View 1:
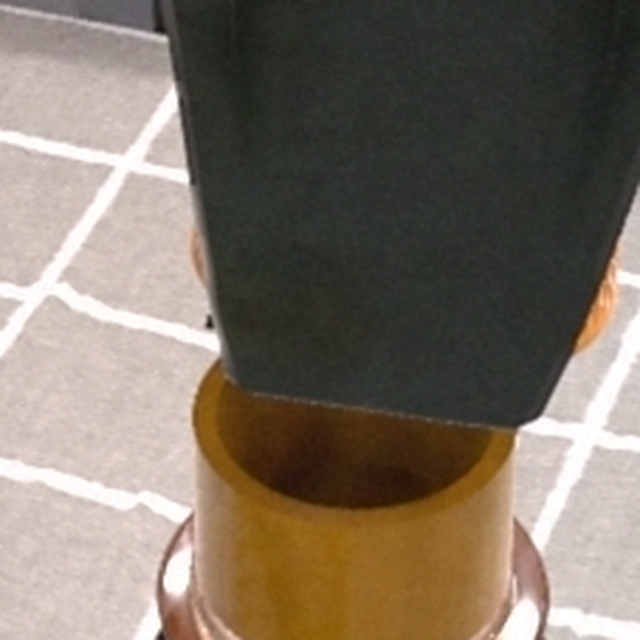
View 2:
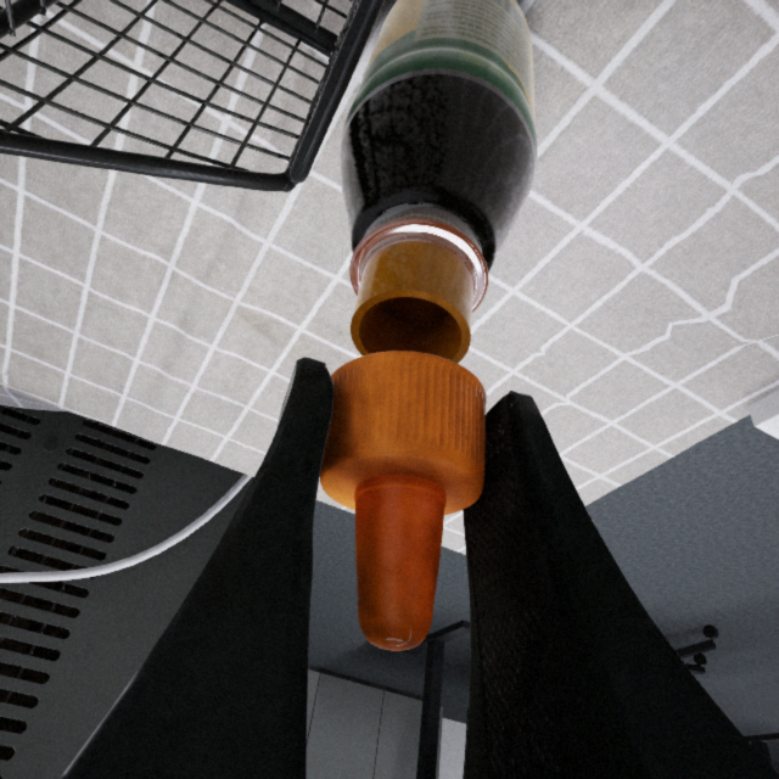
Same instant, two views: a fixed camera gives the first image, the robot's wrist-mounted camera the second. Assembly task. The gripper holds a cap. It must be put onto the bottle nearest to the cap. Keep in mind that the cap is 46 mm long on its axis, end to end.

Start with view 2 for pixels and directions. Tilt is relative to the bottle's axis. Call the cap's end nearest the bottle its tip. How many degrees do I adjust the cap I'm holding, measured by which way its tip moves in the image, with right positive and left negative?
4.4°

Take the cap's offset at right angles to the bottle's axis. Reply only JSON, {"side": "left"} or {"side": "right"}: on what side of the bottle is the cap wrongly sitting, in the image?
{"side": "right"}

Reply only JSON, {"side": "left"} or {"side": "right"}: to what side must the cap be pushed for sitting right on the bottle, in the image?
{"side": "left"}

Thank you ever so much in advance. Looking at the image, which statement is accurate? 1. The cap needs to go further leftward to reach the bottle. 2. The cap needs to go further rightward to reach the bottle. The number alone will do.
1

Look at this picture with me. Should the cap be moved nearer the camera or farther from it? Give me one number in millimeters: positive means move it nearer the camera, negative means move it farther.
+3.4 mm

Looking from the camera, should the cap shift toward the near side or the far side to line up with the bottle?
Near side

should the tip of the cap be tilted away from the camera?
yes
